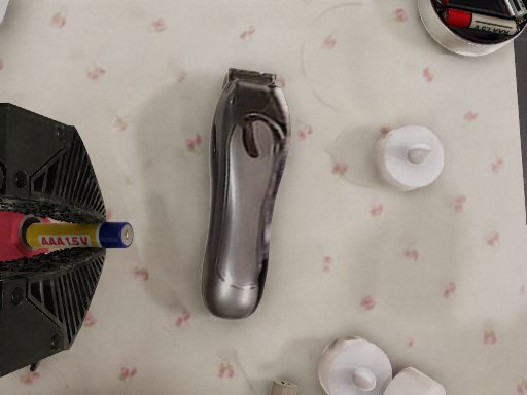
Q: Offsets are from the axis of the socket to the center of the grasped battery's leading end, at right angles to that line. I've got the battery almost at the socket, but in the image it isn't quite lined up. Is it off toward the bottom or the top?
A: bottom
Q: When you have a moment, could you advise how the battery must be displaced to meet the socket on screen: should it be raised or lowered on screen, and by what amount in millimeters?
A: Raised, 1 mm
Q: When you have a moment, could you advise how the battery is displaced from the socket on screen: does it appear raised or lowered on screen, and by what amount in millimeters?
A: Lowered, 1 mm
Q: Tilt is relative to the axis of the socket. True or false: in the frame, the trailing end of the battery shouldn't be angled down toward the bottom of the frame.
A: True
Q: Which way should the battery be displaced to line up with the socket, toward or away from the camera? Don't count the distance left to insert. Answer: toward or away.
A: away
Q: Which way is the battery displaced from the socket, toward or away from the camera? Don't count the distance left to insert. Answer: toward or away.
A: toward
